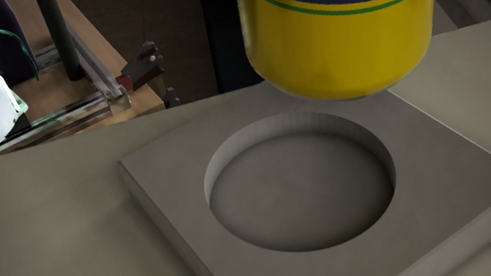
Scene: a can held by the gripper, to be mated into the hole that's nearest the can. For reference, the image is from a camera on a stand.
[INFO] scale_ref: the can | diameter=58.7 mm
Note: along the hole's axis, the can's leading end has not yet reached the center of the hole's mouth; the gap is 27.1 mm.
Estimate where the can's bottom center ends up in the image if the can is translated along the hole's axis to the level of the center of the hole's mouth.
(337, 116)
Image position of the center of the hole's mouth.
(297, 174)
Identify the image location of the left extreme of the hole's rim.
(204, 178)
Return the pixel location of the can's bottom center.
(335, 55)
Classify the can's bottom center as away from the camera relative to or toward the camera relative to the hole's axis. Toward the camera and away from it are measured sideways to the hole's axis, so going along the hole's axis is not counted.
Away
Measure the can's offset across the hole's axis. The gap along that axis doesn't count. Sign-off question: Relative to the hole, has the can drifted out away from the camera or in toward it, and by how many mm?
Out away from the camera, 27.4 mm
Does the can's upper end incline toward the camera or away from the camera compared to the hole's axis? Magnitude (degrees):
Away, 1.3°
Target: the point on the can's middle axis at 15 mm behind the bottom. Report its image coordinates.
(334, 16)
